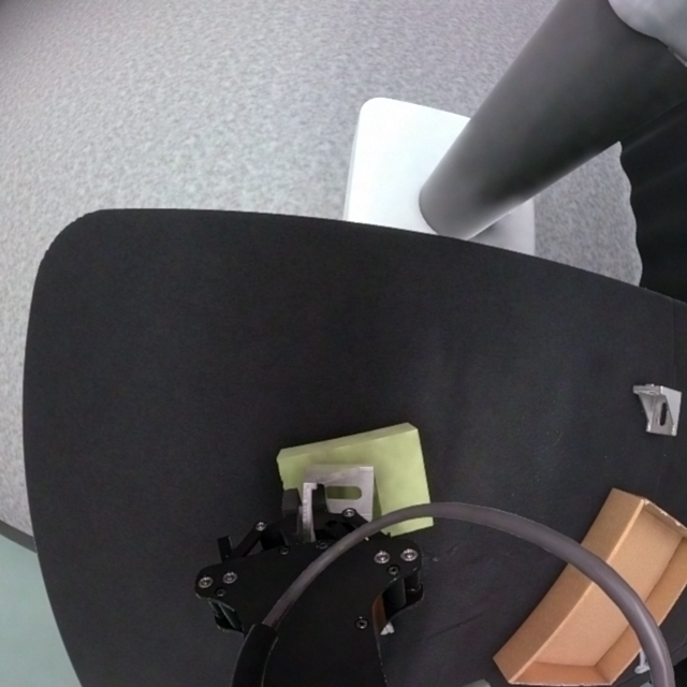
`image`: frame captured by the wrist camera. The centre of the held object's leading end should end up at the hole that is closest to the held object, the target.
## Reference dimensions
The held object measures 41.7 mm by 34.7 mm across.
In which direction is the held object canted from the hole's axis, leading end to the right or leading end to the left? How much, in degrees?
0°

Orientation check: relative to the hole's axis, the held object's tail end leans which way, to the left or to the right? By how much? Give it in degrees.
0°

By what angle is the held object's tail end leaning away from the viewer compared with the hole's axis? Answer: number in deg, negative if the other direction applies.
-1

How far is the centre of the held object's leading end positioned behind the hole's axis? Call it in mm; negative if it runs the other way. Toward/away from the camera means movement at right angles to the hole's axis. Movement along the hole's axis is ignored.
-8.8

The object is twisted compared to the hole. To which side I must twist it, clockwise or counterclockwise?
Counterclockwise

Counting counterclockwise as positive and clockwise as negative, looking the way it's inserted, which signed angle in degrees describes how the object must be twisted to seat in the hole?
13°

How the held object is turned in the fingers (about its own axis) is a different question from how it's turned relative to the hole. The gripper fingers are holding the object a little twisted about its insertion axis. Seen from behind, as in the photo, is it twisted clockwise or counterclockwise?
Clockwise

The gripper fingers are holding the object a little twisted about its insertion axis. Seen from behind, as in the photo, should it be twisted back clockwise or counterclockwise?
Counterclockwise

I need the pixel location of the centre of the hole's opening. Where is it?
[343, 501]

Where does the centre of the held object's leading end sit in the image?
[338, 490]

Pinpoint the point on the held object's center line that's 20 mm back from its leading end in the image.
[340, 501]

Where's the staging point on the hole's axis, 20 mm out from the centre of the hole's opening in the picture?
[346, 514]

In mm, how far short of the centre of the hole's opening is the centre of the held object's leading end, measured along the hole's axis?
2.5 mm

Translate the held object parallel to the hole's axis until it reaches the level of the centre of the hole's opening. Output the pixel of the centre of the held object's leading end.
[338, 488]

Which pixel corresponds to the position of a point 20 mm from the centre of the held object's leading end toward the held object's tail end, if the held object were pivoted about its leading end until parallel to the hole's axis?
[340, 502]

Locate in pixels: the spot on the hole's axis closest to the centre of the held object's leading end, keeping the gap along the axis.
[344, 502]
